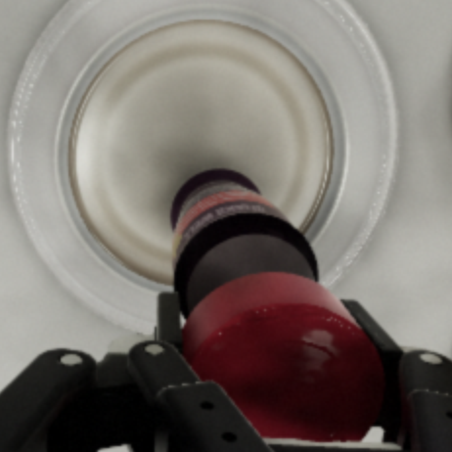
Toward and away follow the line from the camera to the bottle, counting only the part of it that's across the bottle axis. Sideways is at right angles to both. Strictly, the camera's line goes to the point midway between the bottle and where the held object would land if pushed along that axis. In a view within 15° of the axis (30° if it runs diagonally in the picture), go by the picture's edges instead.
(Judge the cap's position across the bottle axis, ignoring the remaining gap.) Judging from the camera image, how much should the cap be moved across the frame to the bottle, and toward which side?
2.5 mm toward the right

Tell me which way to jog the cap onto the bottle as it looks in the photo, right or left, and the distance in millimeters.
Right, 2.5 millimeters

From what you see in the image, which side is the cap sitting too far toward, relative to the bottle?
The left

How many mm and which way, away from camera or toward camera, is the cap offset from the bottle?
4.4 mm away from the camera.

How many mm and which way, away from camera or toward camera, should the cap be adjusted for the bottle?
4.4 mm toward the camera.
